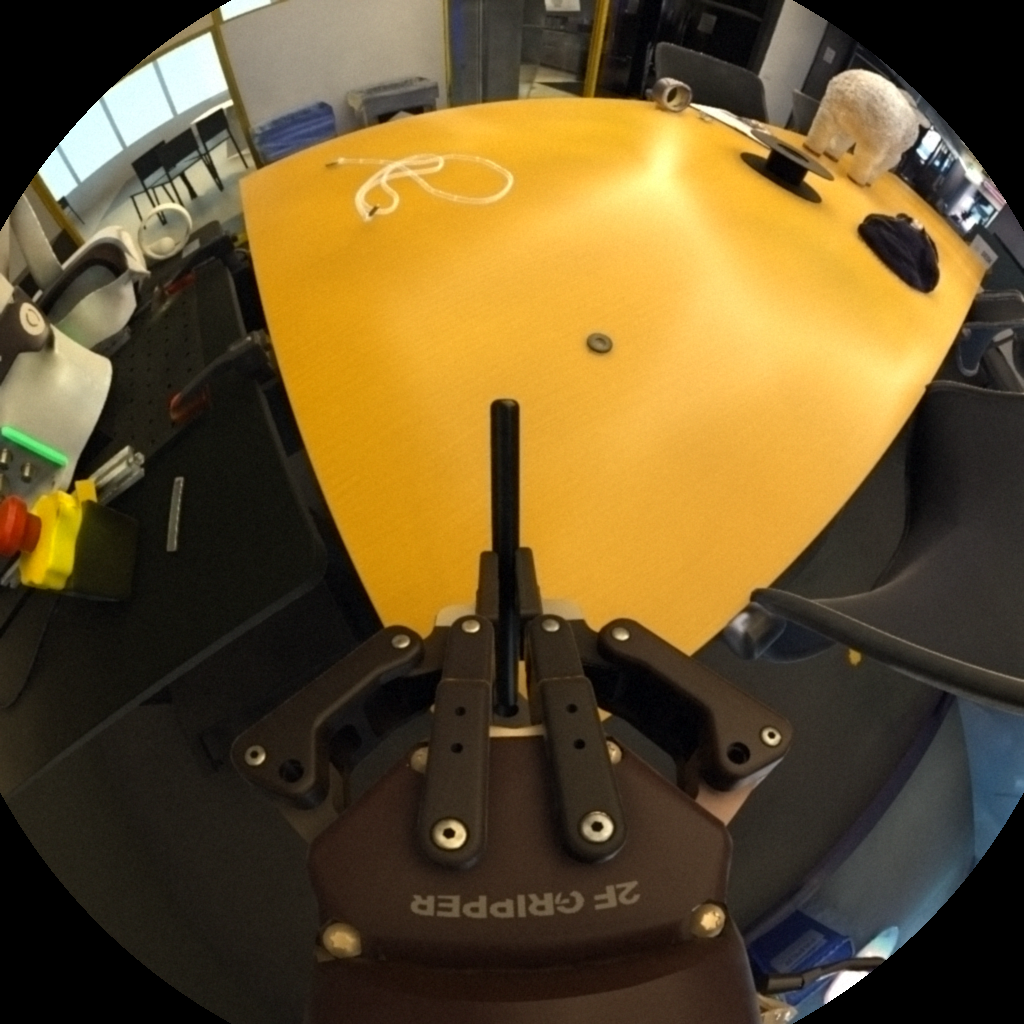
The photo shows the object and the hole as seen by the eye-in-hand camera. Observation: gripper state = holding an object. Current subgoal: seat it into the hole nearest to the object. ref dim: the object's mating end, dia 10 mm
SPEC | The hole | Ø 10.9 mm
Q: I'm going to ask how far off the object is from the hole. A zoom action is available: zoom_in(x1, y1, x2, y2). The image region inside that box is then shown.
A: zoom_in(450, 650, 560, 760)
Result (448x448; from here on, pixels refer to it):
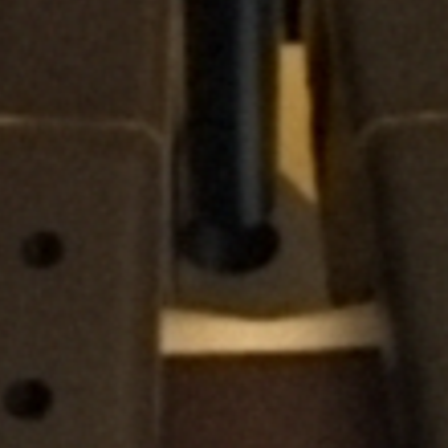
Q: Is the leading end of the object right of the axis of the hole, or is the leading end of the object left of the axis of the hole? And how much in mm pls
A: 0 mm
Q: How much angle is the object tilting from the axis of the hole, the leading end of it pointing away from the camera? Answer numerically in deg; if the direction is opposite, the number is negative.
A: 0
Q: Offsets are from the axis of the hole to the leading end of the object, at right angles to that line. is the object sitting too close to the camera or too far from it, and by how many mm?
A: too far from the camera, 3 mm
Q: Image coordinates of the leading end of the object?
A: [232, 213]
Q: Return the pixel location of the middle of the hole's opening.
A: [229, 242]
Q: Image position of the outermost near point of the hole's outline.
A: [229, 276]
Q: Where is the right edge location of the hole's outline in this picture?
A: [281, 241]
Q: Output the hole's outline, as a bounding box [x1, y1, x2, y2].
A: [177, 210, 281, 275]
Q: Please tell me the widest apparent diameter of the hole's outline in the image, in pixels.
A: 104
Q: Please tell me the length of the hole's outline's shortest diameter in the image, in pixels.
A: 66
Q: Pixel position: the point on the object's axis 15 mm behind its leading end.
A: [231, 103]
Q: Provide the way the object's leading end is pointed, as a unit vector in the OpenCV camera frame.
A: [0.00, 0.97, 0.23]
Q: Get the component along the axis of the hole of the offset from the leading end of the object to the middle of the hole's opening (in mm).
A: 1
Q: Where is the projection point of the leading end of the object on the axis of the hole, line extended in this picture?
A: [229, 232]
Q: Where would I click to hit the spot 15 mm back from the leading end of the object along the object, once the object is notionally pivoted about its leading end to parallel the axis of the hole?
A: [232, 102]
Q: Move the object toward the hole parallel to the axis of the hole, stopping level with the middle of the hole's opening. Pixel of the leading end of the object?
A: [232, 222]
